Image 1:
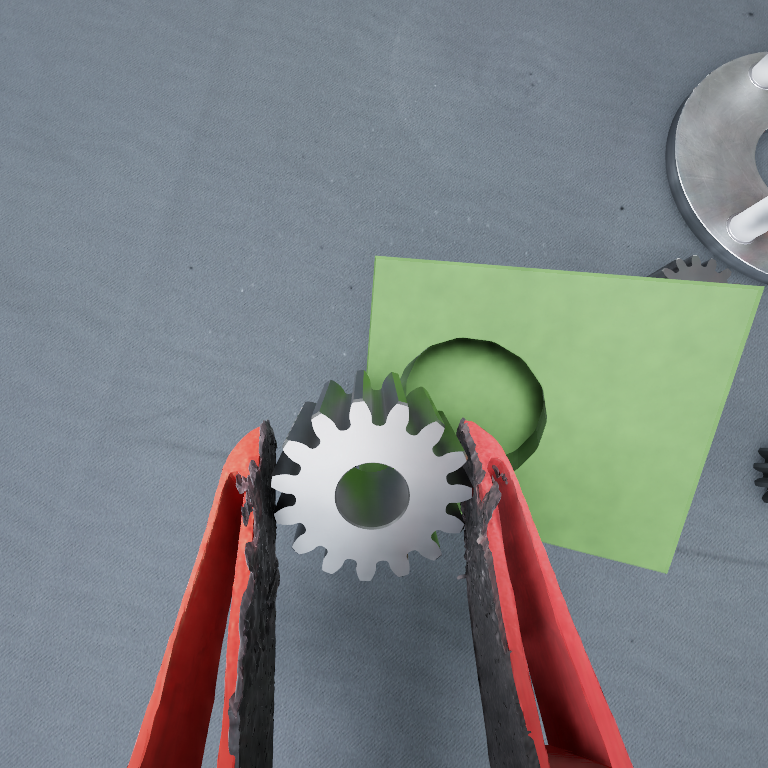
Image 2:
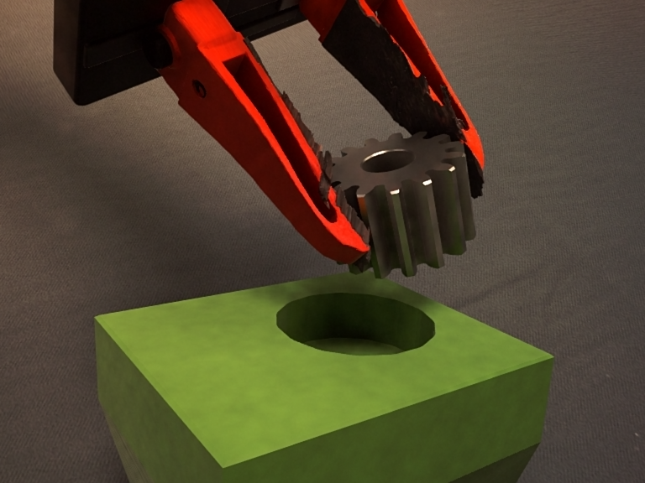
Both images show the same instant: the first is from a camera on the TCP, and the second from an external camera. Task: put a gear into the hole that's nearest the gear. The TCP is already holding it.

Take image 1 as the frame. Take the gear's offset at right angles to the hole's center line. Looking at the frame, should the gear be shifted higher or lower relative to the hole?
Higher
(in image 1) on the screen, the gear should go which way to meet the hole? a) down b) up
b
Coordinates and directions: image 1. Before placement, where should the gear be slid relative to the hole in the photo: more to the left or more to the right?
It should be slid more to the right.
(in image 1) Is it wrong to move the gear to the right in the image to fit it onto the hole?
No
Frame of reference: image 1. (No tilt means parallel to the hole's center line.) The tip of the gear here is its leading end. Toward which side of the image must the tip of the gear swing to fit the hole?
Right
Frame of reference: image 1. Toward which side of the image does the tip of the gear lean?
Left
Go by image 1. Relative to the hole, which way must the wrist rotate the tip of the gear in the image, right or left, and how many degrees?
Right, 20 degrees
